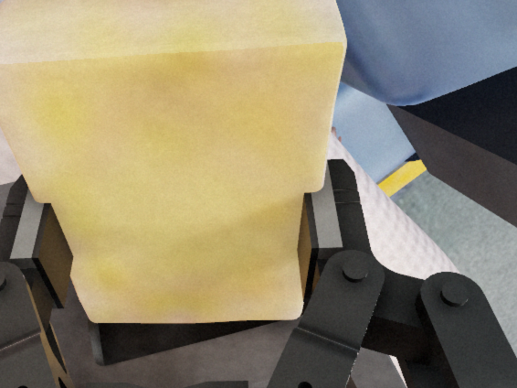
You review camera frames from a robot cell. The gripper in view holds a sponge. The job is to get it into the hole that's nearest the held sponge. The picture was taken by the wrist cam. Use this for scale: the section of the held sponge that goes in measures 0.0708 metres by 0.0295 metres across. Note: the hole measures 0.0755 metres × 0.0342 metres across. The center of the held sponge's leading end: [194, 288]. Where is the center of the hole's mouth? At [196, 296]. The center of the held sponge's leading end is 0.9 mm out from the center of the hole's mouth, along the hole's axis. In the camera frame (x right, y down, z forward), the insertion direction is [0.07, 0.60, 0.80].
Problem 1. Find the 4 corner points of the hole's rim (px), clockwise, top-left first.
[81, 284], [284, 234], [320, 310], [95, 369]

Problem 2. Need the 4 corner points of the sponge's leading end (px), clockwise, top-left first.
[99, 257], [293, 251], [301, 323], [89, 327]

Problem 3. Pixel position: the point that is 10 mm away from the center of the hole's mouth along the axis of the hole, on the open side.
[194, 280]

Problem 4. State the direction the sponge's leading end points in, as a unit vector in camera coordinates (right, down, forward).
[0.09, 0.58, 0.81]

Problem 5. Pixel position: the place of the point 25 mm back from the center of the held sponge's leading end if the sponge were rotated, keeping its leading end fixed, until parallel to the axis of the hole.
[189, 242]

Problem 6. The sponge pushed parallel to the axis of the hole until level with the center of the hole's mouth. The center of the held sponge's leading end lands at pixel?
[194, 289]

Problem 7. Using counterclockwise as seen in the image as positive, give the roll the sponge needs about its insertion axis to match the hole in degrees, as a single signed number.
15.7

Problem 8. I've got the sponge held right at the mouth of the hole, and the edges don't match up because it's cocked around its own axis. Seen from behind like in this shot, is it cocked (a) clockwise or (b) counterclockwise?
a

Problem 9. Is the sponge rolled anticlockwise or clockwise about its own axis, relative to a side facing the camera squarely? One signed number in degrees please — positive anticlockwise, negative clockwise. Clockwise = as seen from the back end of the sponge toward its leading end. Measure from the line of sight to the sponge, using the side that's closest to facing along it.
-7.1

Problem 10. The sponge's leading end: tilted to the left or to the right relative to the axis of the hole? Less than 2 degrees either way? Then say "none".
none

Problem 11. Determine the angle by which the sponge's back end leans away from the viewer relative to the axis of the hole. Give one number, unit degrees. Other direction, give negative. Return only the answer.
-0.8

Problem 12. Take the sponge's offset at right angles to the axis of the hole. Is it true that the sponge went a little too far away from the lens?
Yes
